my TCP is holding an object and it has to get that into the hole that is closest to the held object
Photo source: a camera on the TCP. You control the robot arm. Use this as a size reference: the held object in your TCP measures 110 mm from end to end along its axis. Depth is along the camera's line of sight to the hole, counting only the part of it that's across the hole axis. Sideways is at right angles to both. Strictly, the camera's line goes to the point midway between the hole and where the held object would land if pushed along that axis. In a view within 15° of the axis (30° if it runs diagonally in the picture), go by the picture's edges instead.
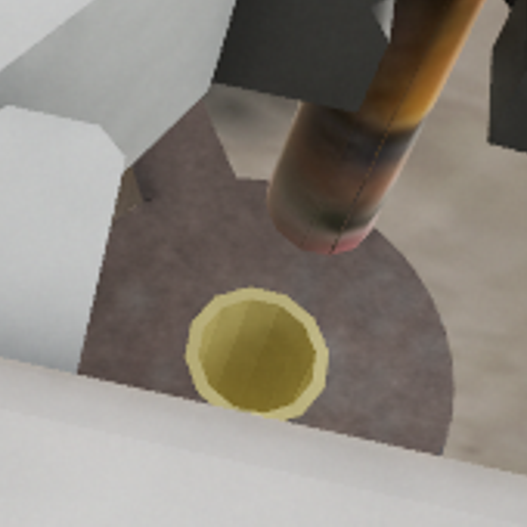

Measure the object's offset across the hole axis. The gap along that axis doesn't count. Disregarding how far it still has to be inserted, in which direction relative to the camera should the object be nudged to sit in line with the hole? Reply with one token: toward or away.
away
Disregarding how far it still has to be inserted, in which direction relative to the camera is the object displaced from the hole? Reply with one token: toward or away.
toward
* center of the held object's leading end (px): [314, 217]
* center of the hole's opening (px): [257, 354]
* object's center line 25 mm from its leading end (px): [400, 23]
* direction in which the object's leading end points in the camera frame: [-0.21, 0.65, 0.73]
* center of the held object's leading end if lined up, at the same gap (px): [333, 171]
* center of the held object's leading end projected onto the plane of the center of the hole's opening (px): [240, 396]
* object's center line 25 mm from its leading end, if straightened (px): [396, 21]
